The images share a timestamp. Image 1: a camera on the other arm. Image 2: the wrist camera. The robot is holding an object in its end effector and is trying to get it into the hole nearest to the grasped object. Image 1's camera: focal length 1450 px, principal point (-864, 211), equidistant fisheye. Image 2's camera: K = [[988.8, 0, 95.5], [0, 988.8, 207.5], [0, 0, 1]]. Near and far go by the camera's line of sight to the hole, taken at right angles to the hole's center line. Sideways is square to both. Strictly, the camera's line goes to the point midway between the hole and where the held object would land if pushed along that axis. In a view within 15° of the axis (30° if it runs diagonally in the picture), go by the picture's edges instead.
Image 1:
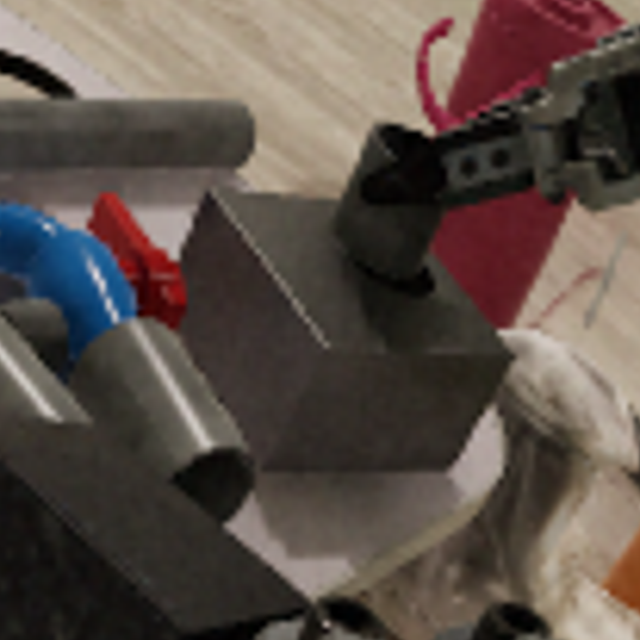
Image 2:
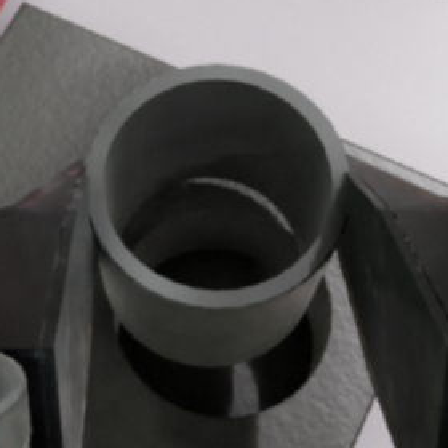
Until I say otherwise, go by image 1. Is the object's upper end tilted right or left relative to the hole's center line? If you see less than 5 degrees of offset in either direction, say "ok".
ok
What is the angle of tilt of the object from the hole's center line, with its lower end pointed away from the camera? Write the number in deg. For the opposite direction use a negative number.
1.2
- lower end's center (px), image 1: (375, 244)
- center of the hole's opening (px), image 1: (390, 263)
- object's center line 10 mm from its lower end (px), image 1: (388, 217)
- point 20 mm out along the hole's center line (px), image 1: (416, 206)
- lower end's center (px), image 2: (207, 261)
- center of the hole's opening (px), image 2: (221, 308)
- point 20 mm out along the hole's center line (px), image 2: (230, 266)
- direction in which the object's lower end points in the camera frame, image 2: [0.07, 0.35, 0.93]
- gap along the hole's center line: 2.7 mm
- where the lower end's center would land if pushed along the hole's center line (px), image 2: (206, 267)
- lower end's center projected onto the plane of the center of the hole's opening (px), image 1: (372, 252)
